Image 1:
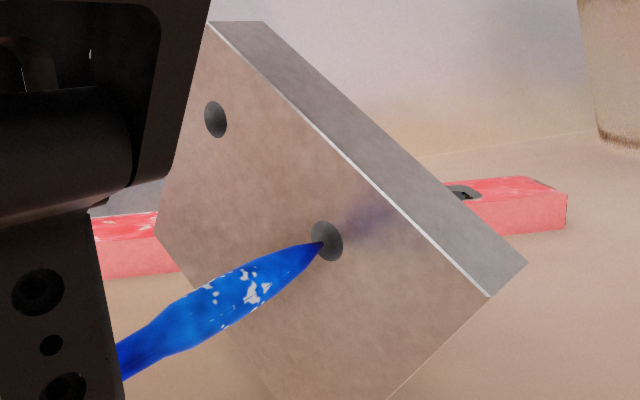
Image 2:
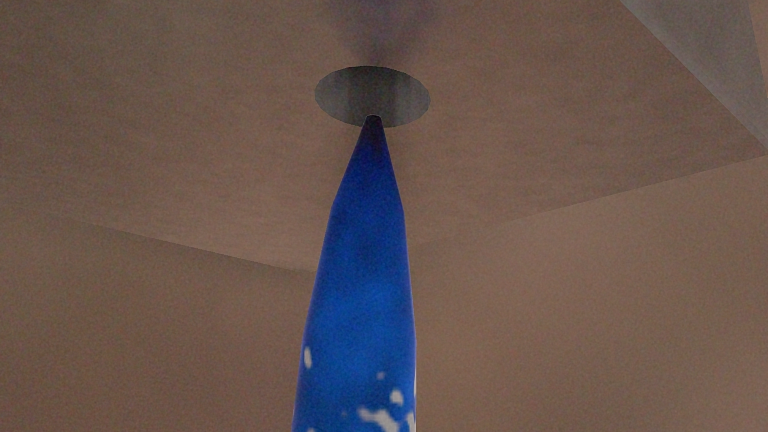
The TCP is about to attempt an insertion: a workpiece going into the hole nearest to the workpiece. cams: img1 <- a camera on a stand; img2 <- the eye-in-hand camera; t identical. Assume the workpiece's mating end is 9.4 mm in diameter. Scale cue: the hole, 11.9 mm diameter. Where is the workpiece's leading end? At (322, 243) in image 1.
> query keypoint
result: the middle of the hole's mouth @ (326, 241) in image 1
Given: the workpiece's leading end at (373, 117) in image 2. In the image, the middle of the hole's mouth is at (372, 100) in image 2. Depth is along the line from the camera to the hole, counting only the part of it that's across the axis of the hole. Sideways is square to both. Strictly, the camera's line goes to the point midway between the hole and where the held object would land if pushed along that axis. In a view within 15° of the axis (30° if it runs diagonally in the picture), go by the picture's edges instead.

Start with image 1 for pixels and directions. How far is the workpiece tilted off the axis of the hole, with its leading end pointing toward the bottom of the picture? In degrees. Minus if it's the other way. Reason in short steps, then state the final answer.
Leading end at (322, 243)
50 mm back along its center line: (163, 335)
If it were straight, that would be at (159, 321)
The difference has a component of 14.8 px toward the bottom of the picture
At about 4.88 px/mm, that's 14.8 / 4.88 = 3.0 mm
Its tail end leans asin(3.0 / 50) = 3° that way, so its leading end points toward the top of the picture
Answer: -3
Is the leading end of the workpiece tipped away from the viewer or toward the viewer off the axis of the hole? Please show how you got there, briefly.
If it were straight, the workpiece would be seen about 48° from end-on
It's seen about 49° from end-on
Its tail end leans 49 - 48 = 1° away from the viewer, so its leading end points toward the viewer
Answer: Toward
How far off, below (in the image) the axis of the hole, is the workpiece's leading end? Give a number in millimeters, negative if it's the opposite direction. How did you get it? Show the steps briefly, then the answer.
Leading end at (322, 243), hole at (326, 241)
Gap along the axis ≈ 2.1 mm
Pushed straight in, it lands at (327, 241)
Its miss has a component of 0.4 px toward the bottom of the picture
Scale that way ≈ 3.6 px/mm
Offset = 0.4 / 3.6 = 0.1 mm
Answer: 0.1
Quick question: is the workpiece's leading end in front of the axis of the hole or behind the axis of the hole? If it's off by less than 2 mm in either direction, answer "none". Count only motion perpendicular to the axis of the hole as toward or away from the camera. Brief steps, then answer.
Image 1: leading end at (322, 243), hole at (326, 241)
Image 2: leading end at (373, 117), hole at (372, 100)
Let g be the gap along the axis, d the offset away from image 1's camera, and s the offset downward in image 1
s ≈ 0.1 mm
In image 1 it looks 1.4 mm out along the axis: 0.73 g + 0.68 d = 1.4
In image 2 it looks 0.2 mm across the axis (right is positive): -0.89 d + 0.46 s = 0.2
Solving: g = 2.1 mm, d = -0.2 mm
Answer: none
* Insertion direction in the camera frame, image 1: [0.67, -0.26, 0.70]
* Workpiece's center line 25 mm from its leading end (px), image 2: (356, 371)
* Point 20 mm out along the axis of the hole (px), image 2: (359, 290)
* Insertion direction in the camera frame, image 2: [0.05, -0.94, 0.33]
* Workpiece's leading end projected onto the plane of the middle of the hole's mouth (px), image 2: (374, 100)
